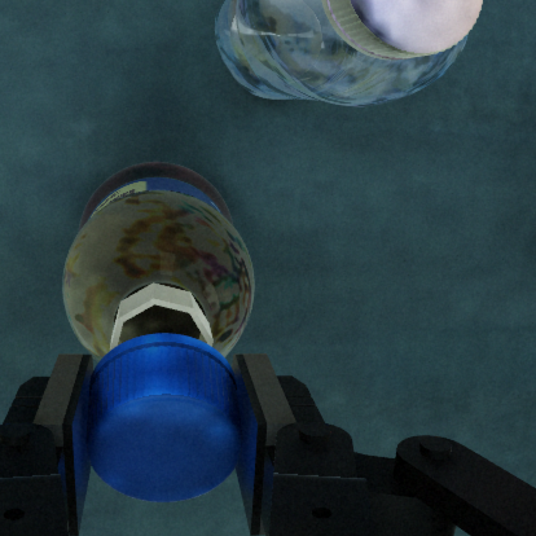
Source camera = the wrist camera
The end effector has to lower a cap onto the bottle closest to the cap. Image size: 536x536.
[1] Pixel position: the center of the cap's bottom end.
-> (162, 392)

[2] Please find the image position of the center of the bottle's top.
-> (160, 348)

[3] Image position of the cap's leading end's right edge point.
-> (237, 389)

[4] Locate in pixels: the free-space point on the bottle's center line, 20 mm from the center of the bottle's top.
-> (162, 379)

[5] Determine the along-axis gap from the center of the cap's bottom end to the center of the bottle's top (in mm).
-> 27.3

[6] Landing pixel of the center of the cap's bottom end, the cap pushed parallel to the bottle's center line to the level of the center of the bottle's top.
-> (161, 348)

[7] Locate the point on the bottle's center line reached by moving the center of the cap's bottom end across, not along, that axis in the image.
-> (162, 393)

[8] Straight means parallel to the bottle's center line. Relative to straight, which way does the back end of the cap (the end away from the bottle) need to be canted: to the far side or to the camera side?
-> Camera side

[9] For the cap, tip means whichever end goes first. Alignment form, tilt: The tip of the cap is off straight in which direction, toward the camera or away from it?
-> The tip is off straight by 17.2° toward the camera.

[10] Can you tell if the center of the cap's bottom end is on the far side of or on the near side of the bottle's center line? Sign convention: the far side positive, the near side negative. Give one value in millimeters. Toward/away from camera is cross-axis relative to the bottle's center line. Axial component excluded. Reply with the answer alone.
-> -0.1

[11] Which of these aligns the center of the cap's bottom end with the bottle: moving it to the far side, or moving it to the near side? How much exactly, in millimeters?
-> 0.1 mm to the far side

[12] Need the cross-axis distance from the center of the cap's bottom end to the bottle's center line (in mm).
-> 0.2
